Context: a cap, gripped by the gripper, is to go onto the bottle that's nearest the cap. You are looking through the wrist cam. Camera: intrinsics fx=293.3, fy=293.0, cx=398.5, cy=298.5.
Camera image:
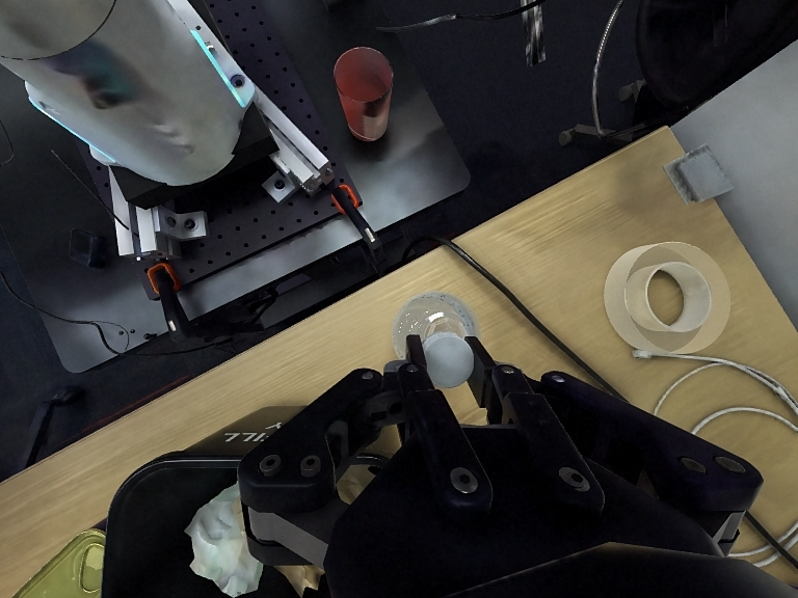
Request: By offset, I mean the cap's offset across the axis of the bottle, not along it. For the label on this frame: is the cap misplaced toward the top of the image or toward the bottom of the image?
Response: Bottom
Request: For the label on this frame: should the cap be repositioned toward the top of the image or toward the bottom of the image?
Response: Top
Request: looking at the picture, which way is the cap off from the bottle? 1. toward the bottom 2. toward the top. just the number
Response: 1
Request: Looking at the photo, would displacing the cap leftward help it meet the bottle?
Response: No
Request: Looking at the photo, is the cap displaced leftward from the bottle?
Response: Yes
